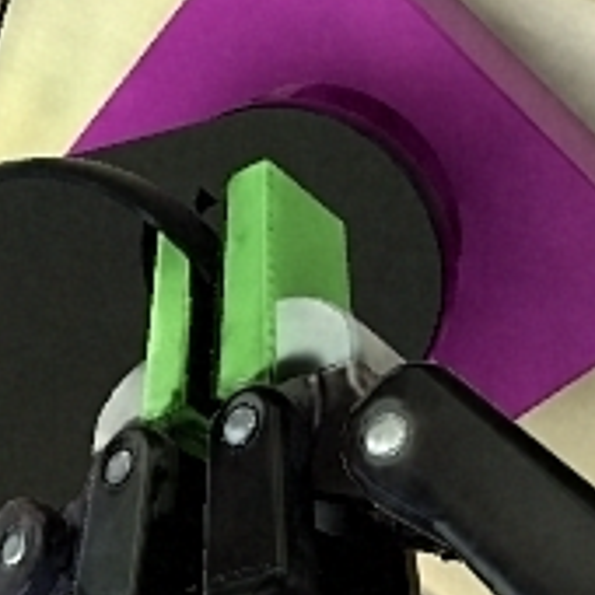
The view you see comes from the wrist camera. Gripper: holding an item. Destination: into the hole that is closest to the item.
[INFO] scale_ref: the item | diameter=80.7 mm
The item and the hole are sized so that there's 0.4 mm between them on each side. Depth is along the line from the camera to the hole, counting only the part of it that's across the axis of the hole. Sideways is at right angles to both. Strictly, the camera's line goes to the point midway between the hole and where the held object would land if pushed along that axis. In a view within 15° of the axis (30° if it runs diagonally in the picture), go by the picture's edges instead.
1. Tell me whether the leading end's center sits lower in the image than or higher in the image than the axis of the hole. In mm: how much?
4.6 mm lower
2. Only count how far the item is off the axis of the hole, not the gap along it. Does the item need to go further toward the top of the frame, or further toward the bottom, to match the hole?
Further toward the top
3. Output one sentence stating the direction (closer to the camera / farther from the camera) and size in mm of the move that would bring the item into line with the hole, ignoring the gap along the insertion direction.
Move it 5.5 mm farther from the camera.
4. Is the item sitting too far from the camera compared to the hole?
No
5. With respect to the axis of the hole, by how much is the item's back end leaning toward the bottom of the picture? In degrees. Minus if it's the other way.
1
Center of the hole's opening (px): (313, 229)
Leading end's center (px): (294, 259)
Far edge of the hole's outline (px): (207, 288)
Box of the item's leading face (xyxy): [156, 97, 458, 411]
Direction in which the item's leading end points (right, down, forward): [0.51, -0.21, 0.83]
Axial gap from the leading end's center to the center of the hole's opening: 29.8 mm
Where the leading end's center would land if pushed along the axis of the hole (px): (337, 234)
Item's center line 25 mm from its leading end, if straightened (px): (250, 285)
